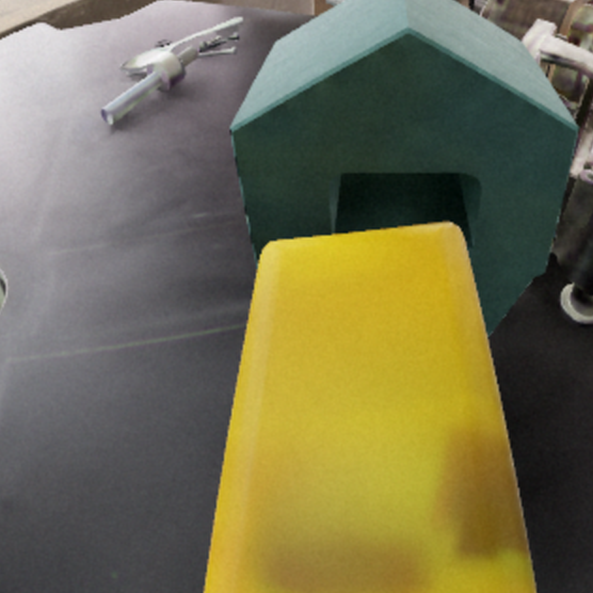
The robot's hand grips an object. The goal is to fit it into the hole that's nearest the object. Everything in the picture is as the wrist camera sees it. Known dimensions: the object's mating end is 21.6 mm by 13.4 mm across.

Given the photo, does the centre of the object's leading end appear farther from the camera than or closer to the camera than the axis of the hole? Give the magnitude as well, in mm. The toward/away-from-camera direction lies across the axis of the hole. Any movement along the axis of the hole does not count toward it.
10.4 mm closer
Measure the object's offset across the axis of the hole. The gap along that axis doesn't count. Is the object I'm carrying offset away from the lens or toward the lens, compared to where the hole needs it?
It's offset toward the lens.
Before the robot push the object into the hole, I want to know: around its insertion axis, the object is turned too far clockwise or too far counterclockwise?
Too far counterclockwise
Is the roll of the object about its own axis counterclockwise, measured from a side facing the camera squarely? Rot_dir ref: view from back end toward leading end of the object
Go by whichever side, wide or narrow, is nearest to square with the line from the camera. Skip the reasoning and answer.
Yes
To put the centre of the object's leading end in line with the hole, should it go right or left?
Right
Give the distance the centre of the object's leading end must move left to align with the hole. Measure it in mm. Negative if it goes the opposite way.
-4.7
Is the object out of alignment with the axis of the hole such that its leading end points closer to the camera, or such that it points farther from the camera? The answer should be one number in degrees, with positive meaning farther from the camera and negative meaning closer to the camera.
1
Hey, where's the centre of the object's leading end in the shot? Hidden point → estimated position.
(368, 267)
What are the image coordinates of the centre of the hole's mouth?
(404, 212)
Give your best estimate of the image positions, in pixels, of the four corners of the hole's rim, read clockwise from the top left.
(326, 172), (483, 172), (474, 247), (332, 248)
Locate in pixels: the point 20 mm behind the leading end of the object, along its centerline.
(362, 433)
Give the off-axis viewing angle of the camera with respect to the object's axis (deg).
44
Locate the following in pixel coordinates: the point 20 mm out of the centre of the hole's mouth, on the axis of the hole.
(409, 311)
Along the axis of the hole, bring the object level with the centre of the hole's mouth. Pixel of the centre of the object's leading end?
(372, 155)
